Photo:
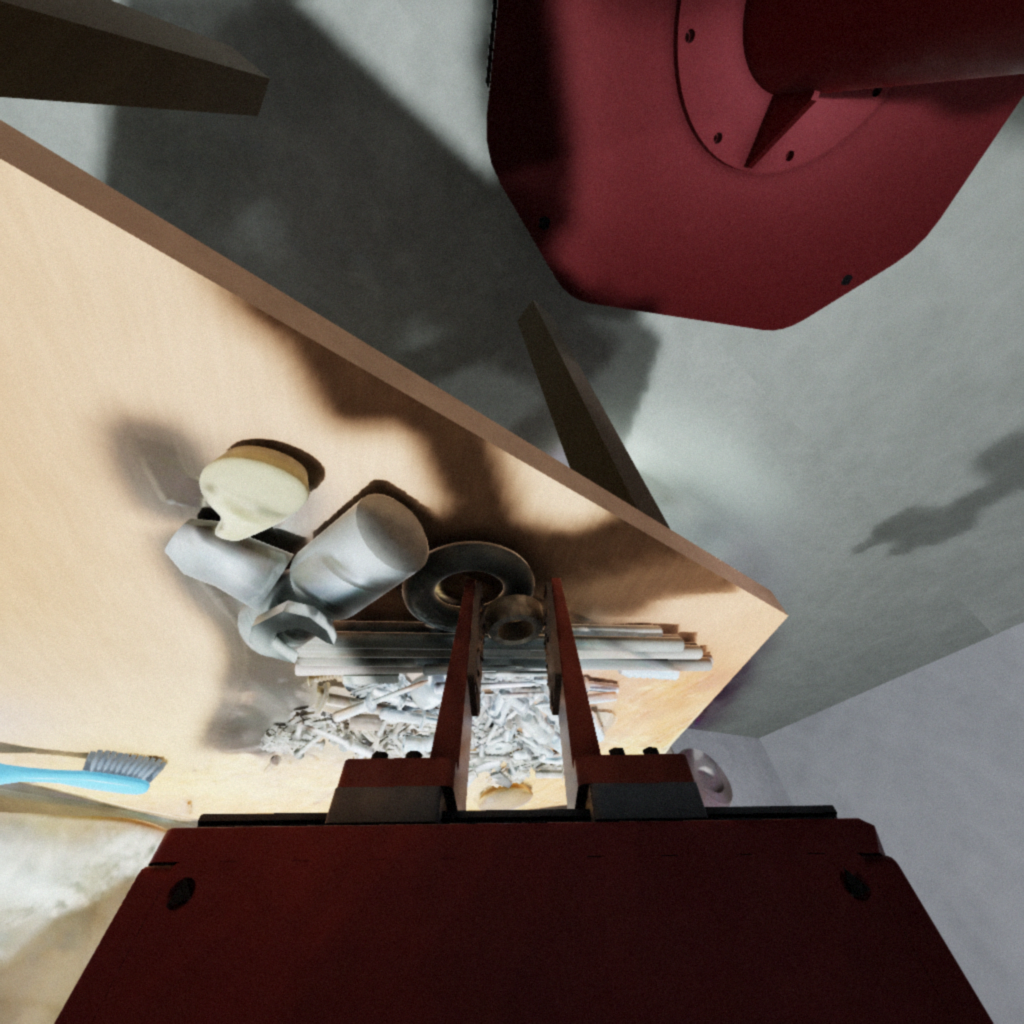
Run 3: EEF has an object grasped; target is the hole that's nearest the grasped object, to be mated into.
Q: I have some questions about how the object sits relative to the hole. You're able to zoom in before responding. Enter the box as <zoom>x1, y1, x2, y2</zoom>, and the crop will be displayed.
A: <zoom>400, 470, 650, 720</zoom>
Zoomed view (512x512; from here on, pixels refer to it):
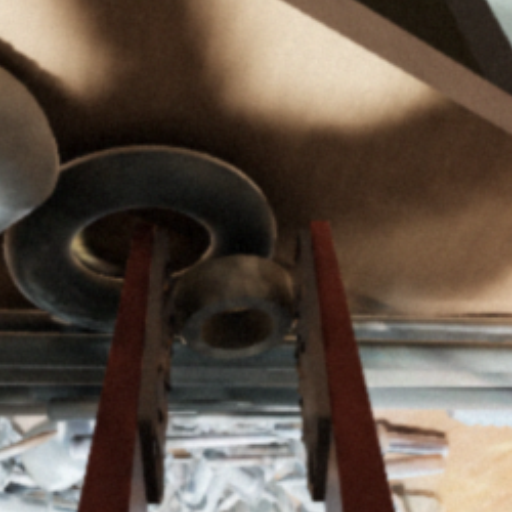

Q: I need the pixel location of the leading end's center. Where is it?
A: (232, 291)

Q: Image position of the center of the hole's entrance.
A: (143, 266)

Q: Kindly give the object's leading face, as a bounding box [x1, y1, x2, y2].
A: [172, 254, 291, 325]

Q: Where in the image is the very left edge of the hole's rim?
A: (54, 275)

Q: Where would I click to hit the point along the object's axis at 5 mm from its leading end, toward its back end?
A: (235, 313)

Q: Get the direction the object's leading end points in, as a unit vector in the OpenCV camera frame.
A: [-0.11, -0.67, 0.73]

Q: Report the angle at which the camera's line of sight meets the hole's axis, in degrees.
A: 53 deg

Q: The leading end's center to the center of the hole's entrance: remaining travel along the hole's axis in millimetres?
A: 3 mm

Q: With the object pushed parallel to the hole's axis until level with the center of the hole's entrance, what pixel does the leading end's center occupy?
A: (230, 277)

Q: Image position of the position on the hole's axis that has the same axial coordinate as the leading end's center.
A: (143, 281)

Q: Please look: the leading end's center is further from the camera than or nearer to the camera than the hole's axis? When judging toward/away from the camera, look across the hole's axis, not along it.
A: further
